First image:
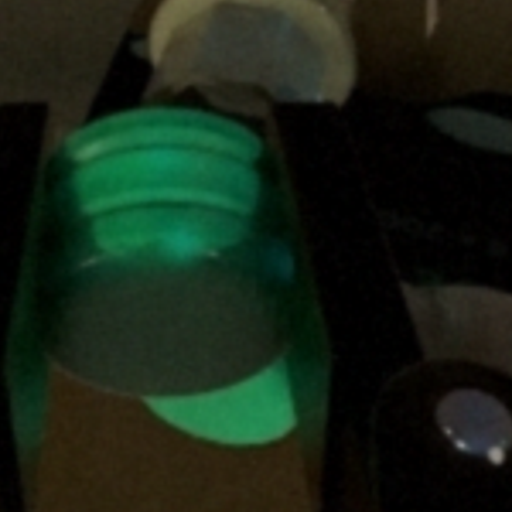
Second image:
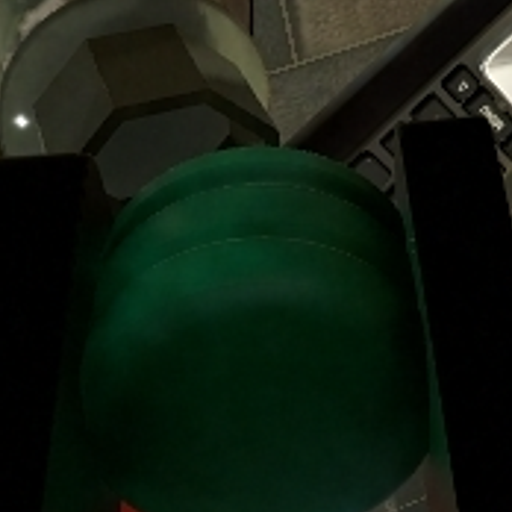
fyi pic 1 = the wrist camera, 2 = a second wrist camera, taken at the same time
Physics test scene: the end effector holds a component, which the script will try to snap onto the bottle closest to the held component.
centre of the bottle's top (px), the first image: (222, 141)
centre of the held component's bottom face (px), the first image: (162, 190)
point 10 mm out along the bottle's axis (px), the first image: (201, 206)
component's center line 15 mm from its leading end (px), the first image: (163, 316)
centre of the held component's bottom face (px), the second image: (260, 278)
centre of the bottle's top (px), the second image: (176, 195)
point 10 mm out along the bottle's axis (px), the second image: (205, 261)
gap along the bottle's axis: 10.9 mm
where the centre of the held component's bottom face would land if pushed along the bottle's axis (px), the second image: (225, 206)
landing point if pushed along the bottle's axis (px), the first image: (187, 119)
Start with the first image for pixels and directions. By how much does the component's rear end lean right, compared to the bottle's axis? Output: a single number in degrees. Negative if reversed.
16
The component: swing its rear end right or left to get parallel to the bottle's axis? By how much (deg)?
left, 16 deg
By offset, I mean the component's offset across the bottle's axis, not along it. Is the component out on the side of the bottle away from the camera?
No
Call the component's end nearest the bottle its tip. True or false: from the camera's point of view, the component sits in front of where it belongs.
True
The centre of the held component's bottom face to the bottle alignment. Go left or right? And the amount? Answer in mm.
right, 4.5 mm
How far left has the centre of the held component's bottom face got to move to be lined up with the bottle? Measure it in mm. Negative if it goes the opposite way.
-4.5
